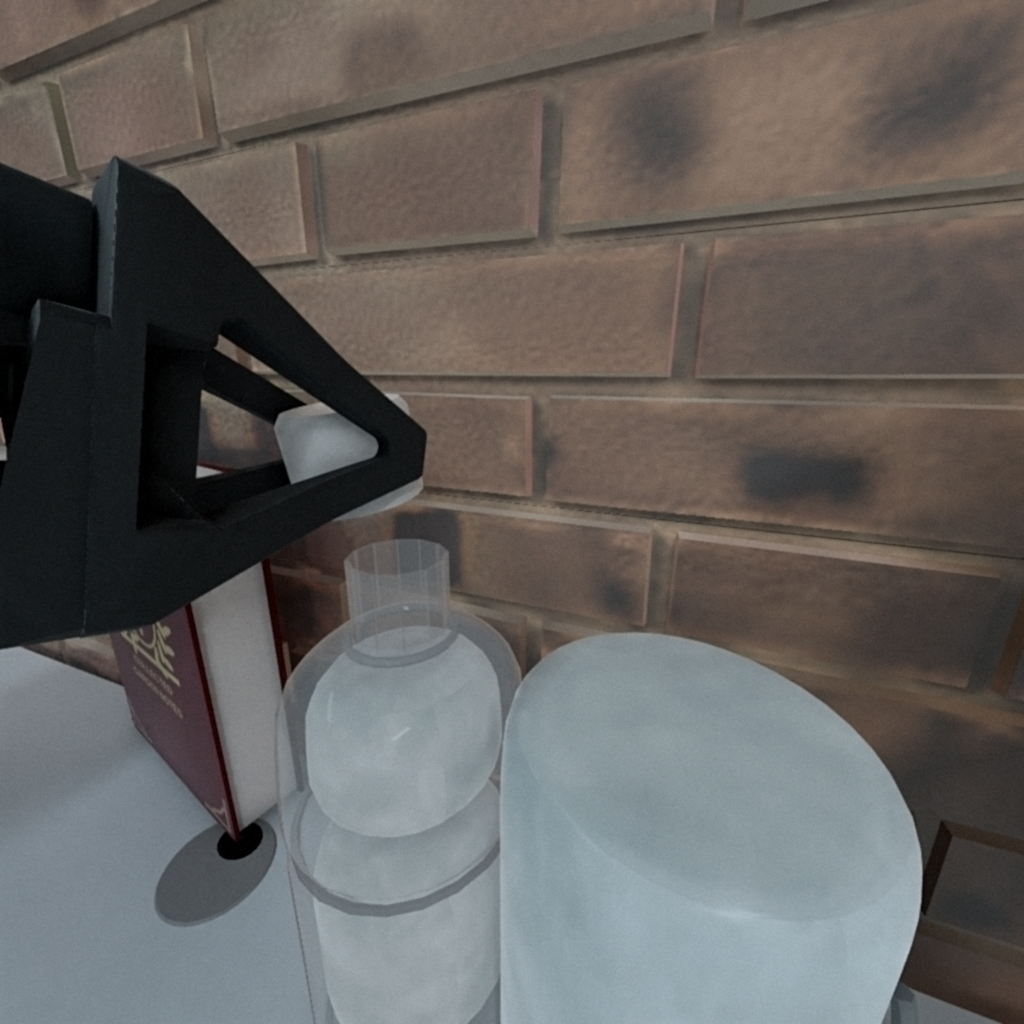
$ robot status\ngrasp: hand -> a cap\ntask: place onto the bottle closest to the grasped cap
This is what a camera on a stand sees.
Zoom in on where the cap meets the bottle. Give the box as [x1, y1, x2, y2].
[240, 340, 520, 620]
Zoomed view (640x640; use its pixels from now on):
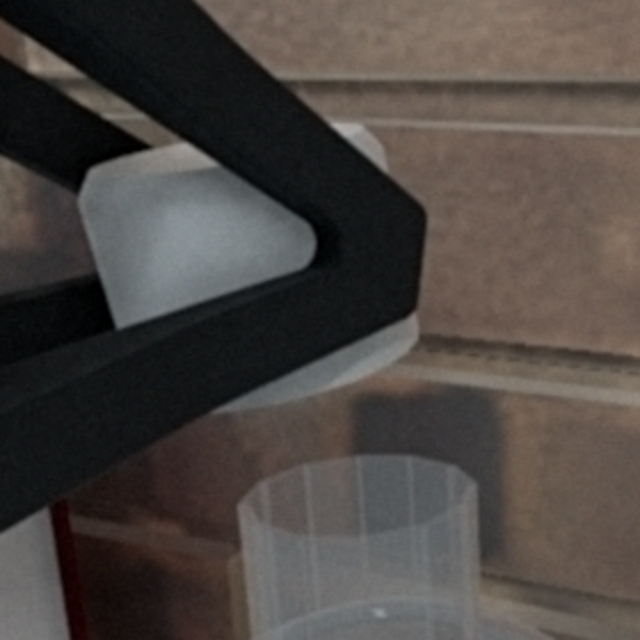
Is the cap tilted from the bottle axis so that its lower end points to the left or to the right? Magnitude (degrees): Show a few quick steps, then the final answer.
Lower end at (283, 357)
20 mm back along its center line: (245, 217)
If it were straight, that would be at (271, 213)
The difference has a component of 25.1 px to the left
At about 7.97 px/mm, that's 25.1 / 7.97 = 3.1 mm
Its upper end leans asin(3.1 / 20) = 9° that way, so its lower end points to the right
So: Right, 9°
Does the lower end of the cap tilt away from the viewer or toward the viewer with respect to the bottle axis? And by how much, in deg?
Away, 4°
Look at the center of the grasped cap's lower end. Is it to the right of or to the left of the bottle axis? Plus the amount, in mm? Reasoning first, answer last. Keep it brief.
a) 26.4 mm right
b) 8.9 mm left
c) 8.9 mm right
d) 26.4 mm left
Lower end at (283, 357), bottle at (360, 493)
Gap along the axis ≈ 18.4 mm
Pushed straight on, it lands at (294, 480)
Its miss has a component of 64.9 px to the left
Scale that way ≈ 7.32 px/mm
Offset = 64.9 / 7.32 = 8.9 mm
So: b
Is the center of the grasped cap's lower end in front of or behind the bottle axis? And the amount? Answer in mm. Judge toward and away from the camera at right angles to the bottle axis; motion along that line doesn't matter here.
Behind, 7.5 mm
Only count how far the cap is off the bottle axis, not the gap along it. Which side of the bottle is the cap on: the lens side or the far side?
the far side
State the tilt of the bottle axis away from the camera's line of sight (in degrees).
69°
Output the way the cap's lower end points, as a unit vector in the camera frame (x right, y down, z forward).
[0.12, 0.91, 0.39]
